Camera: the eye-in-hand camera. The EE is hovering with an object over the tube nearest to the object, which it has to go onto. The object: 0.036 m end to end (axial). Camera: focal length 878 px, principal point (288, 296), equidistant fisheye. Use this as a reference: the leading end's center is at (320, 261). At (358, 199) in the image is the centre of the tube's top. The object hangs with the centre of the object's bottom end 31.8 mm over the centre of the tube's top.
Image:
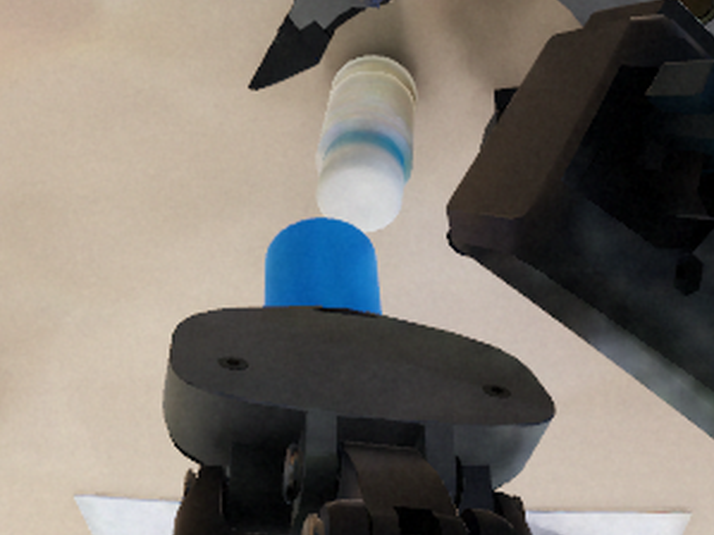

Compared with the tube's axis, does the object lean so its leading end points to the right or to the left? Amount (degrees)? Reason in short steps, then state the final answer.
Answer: Leading end at (320, 261)
10 mm back along its center line: (321, 291)
If it were straight, that would be at (315, 290)
The difference has a component of 6.8 px to the right
At about 4.71 px/mm, that's 6.8 / 4.71 = 1.4 mm
Its rear end leans asin(1.4 / 10) = 8° that way, so its leading end points to the left
=> 8° left
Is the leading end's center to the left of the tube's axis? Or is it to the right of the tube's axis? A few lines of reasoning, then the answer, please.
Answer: Leading end at (320, 261), tube at (358, 199)
Gap along the axis ≈ 31.8 mm
Pushed straight on, it lands at (335, 183)
Its miss has a component of 25.3 px to the left
Scale that way ≈ 3.99 px/mm
Offset = 25.3 / 3.99 = 6.3 mm
=> Left
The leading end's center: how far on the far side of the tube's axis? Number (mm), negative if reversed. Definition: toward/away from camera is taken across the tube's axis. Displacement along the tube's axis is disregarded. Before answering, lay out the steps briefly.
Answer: Leading end at (320, 261), tube at (358, 199)
Gap along the axis ≈ 31.8 mm
Pushed straight on, it lands at (335, 183)
Its miss has a component of 11.9 px nearer to the camera
Scale that way ≈ 3.31 px/mm
Offset = 11.9 / 3.31 = 3.6 mm
=> -3.6
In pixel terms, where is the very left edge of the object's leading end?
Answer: (264, 257)
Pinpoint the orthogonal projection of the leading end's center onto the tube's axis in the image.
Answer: (346, 278)
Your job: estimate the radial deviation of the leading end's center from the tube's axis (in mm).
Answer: 7.3
